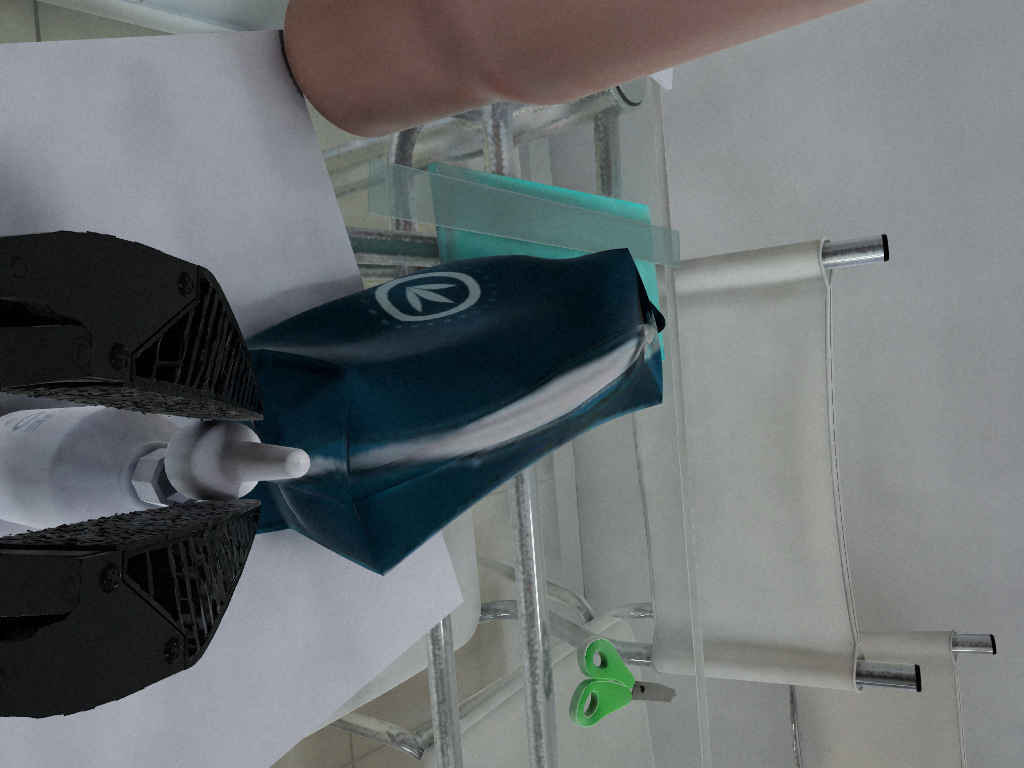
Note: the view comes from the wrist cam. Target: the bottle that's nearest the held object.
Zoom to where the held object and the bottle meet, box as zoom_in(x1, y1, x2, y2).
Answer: zoom_in(70, 370, 330, 630)
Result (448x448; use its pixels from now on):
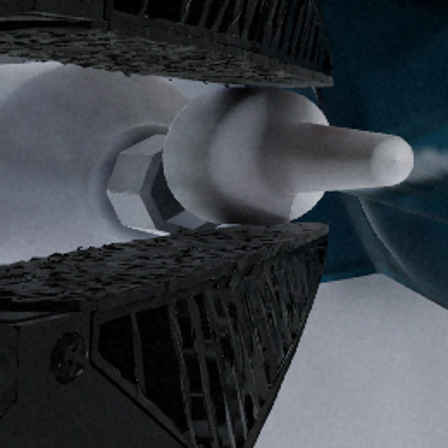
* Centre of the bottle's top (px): (191, 188)
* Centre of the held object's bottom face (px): (226, 154)
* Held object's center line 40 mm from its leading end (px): (385, 160)
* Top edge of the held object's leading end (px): (234, 87)
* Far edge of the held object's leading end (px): (289, 160)
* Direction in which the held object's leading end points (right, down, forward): [-0.75, 0.05, 0.66]
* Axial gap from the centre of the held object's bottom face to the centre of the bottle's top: 3.6 mm
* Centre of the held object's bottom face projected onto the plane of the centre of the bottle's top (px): (214, 154)
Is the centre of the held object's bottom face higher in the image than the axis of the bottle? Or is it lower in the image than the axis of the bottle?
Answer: Higher
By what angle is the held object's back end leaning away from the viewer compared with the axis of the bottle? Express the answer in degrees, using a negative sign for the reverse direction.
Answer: +1
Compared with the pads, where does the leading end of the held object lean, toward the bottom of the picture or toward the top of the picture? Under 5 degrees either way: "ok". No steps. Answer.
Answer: ok
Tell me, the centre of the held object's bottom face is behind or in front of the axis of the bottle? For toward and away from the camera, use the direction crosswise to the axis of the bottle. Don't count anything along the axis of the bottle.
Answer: Behind
